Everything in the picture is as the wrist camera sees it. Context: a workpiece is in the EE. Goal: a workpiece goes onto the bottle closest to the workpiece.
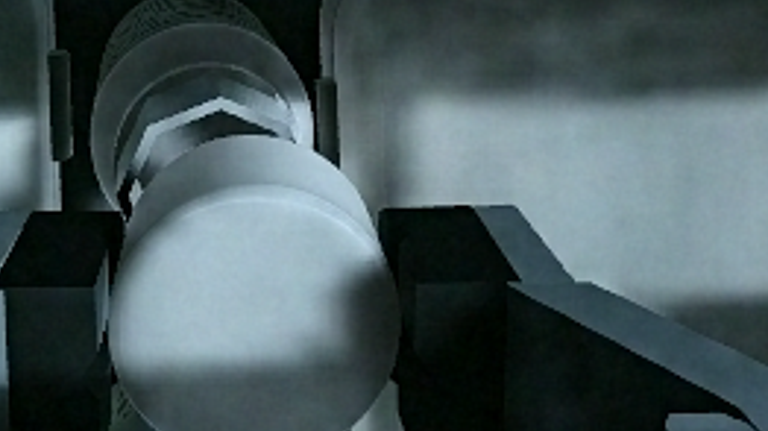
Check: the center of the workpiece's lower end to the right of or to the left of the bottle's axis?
Right
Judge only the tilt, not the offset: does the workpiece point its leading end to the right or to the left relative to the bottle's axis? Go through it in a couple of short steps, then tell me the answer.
Leading end at (249, 254)
10 mm back along its center line: (253, 307)
If it were straight, that would be at (263, 305)
The difference has a component of 10.5 px to the left
At about 9.64 px/mm, that's 10.5 / 9.64 = 1.1 mm
Its rear end leans asin(1.1 / 10) = 6° that way, so its leading end points to the right
=> Right
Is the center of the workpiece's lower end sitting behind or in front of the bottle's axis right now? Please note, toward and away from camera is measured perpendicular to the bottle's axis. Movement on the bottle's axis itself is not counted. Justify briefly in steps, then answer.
Leading end at (249, 254), bottle at (217, 194)
Gap along the axis ≈ 4.7 mm
Pushed straight on, it lands at (243, 234)
Its miss has a component of 46.2 px away from the viewer
Scale that way ≈ 7.71 px/mm
Offset = 46.2 / 7.71 = 6.0 mm
=> Behind
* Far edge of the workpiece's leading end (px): (277, 368)
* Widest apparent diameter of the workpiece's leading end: 251 px
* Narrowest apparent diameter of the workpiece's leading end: 236 px
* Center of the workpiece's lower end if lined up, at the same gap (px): (221, 212)
